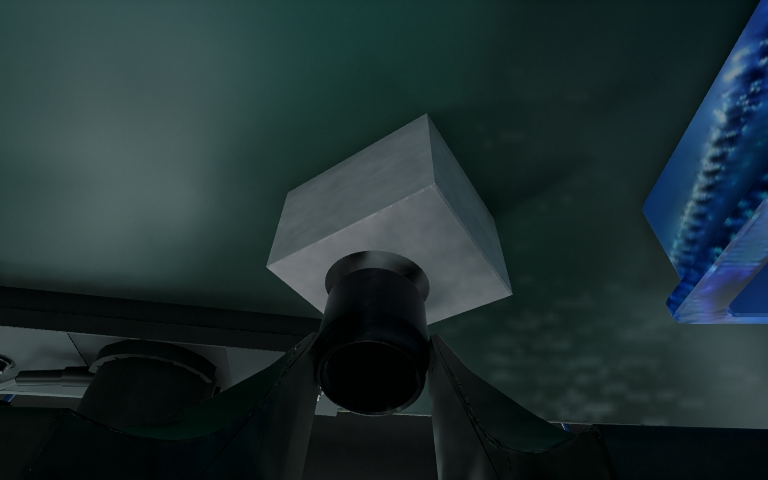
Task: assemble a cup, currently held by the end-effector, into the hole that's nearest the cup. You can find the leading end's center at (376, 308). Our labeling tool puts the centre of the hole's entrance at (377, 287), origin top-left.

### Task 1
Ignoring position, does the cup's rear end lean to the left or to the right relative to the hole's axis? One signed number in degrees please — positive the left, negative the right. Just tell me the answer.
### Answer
1
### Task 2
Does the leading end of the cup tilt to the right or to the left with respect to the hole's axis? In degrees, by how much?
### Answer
right, 1°
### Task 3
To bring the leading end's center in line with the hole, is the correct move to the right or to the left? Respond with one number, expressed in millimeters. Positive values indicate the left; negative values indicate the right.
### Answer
-0.1
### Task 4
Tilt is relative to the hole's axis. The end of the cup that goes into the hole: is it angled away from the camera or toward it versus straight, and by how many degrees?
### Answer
Away from the camera, 15°
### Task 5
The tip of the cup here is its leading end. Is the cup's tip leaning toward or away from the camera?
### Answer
It's leaning away from the camera.
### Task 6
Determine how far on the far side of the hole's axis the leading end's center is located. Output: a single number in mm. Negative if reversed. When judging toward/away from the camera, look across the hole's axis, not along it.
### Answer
5.8
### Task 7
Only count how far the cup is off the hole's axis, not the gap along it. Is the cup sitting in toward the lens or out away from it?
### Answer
out
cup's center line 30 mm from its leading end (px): (372, 366)
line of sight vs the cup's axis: 37°
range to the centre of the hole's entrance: 16.6 cm
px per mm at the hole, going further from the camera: 1.7
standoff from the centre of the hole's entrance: 5.4 mm
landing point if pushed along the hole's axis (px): (376, 297)
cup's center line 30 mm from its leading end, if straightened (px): (373, 381)
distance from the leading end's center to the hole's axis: 5.8 mm
